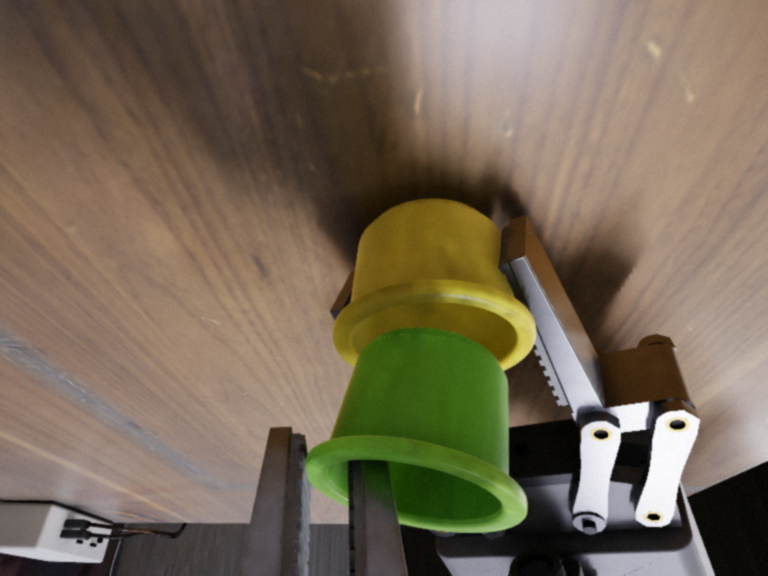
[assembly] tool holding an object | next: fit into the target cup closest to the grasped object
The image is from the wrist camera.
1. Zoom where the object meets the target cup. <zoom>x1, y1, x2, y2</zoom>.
<zoom>270, 250, 580, 560</zoom>
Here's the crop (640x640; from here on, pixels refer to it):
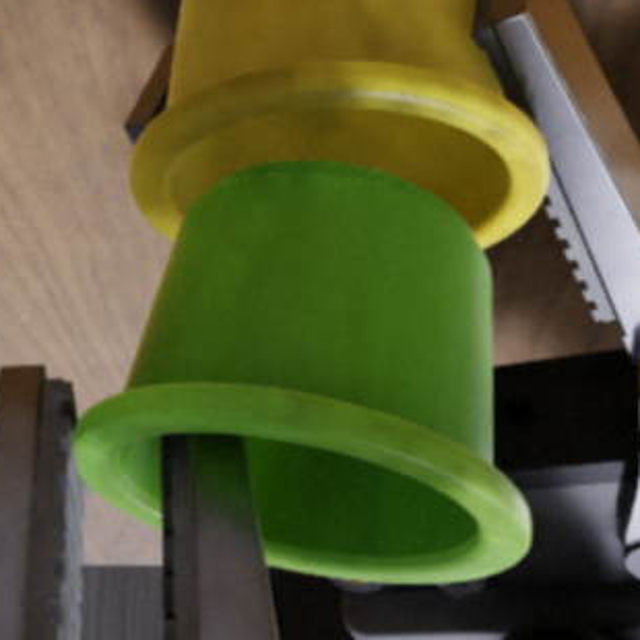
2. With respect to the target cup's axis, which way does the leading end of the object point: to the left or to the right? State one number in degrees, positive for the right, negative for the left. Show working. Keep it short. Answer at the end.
Leading end at (335, 240)
30 mm back along its center line: (297, 472)
If it were straight, that would be at (346, 484)
The difference has a component of 47.6 px to the left
At about 8.92 px/mm, that's 47.6 / 8.92 = 5.3 mm
Its tail end leans asin(5.3 / 30) = 10° that way, so its leading end points to the right
Final answer: 10
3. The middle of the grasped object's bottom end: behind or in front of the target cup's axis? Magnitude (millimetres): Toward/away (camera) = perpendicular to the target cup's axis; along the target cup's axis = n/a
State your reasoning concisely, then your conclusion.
Leading end at (335, 240), target cup at (335, 198)
Gap along the axis ≈ 6.1 mm
Pushed straight in, it lands at (333, 198)
Its miss has a component of 0.5 px toward the viewer
Scale that way ≈ 3.41 px/mm
Offset = 0.5 / 3.41 = 0.1 mm
Final answer: In front, 0.1 mm
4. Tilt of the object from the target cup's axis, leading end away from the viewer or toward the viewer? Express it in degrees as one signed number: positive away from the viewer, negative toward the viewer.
6
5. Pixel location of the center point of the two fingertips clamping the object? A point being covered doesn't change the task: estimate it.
(121, 442)
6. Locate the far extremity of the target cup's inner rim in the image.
(338, 266)
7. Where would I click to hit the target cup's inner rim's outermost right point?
(510, 192)
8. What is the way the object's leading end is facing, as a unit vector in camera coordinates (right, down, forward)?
[0.20, -0.77, 0.61]
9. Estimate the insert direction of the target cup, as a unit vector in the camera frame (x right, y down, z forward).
[0.01, -0.84, 0.55]
